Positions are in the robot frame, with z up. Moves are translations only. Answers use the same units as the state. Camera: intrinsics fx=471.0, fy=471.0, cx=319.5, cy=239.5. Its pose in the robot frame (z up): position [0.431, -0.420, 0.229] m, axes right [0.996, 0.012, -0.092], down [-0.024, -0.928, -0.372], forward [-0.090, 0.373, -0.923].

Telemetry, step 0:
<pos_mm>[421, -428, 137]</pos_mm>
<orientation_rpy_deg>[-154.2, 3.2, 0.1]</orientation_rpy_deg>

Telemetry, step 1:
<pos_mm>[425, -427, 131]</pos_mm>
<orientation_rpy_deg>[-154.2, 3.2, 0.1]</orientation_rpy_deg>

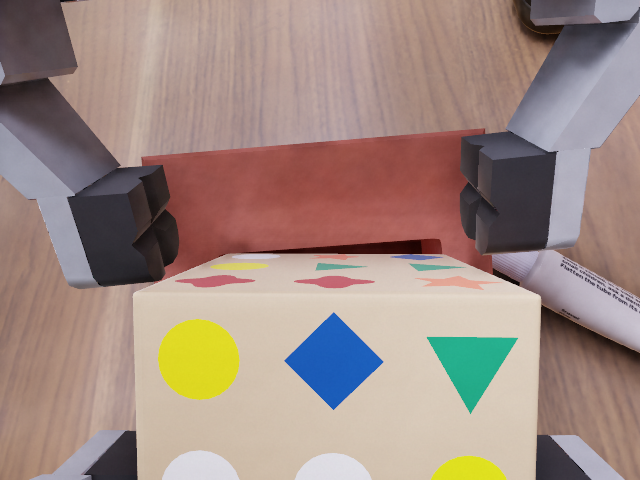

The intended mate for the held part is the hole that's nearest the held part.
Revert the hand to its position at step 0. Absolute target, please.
[421, -428, 137]
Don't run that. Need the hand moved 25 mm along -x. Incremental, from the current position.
[-25, 0, 0]
